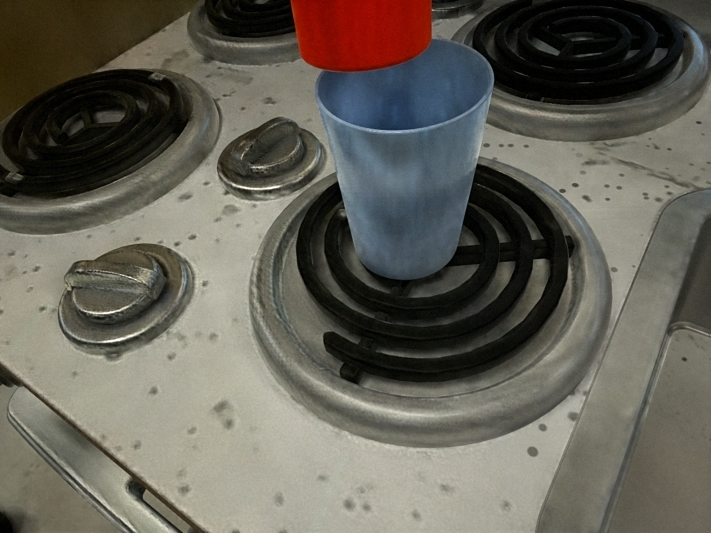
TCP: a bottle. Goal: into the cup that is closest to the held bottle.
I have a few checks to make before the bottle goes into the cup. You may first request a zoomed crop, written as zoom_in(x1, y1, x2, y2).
zoom_in(170, 0, 580, 410)
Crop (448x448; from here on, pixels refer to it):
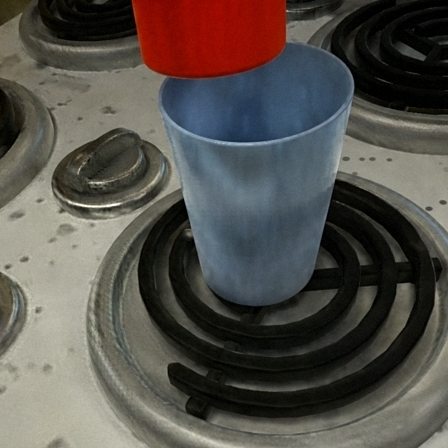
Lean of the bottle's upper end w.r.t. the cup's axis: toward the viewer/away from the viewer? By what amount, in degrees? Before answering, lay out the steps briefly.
Bottom at (213, 53)
10 mm back along its center line: (209, 7)
If it were straight, that would be at (209, 9)
The difference has a component of 3.1 px away from the viewer
At about 2.01 px/mm, that's 3.1 / 2.01 = 1.5 mm
Its upper end leans asin(1.5 / 10) = 9° that way, so its bottom points toward the viewer
=> Away, 9 degrees
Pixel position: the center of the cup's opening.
(254, 87)
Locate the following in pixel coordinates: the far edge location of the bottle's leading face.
(213, 31)
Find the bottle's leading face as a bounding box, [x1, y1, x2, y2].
[143, 30, 285, 81]
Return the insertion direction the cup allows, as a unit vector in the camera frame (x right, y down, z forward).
[0.12, 0.63, 0.76]
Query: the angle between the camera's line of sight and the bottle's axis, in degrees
72 degrees
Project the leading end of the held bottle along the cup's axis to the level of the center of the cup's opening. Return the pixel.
(218, 95)
